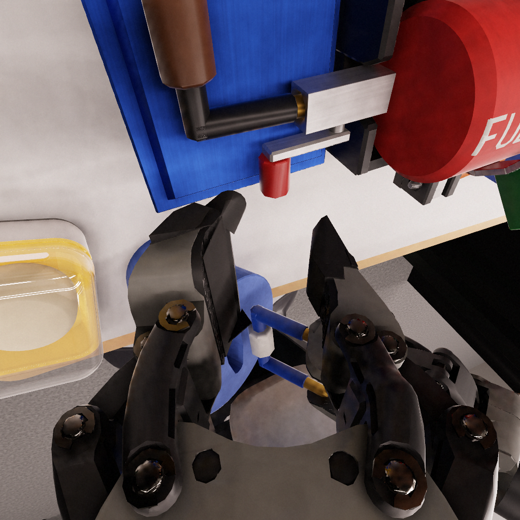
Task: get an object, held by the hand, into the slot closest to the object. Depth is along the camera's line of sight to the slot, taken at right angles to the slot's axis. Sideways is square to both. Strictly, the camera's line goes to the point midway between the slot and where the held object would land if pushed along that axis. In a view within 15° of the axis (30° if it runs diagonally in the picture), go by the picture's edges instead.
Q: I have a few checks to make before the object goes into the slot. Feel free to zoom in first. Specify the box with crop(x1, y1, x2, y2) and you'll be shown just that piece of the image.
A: crop(200, 250, 350, 400)
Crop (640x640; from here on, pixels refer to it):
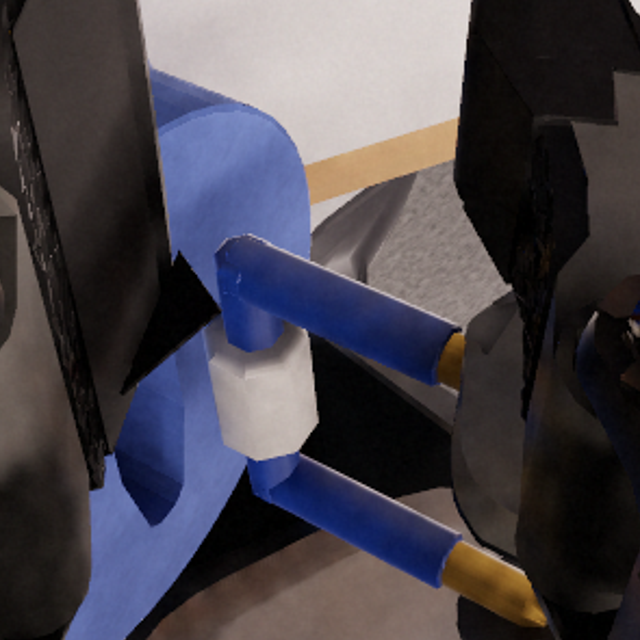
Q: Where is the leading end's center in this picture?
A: x=220, y=357
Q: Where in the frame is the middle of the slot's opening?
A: x=145, y=406
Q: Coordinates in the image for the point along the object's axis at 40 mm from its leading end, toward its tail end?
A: x=411, y=449
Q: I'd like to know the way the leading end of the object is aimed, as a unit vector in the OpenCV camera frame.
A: [-0.83, -0.29, 0.47]
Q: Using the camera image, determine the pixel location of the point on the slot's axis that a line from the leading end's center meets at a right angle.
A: x=190, y=430
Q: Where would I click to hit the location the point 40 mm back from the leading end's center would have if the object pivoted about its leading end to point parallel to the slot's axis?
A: x=411, y=451
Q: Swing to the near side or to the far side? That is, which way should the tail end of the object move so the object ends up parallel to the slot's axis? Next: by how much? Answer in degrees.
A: 0°
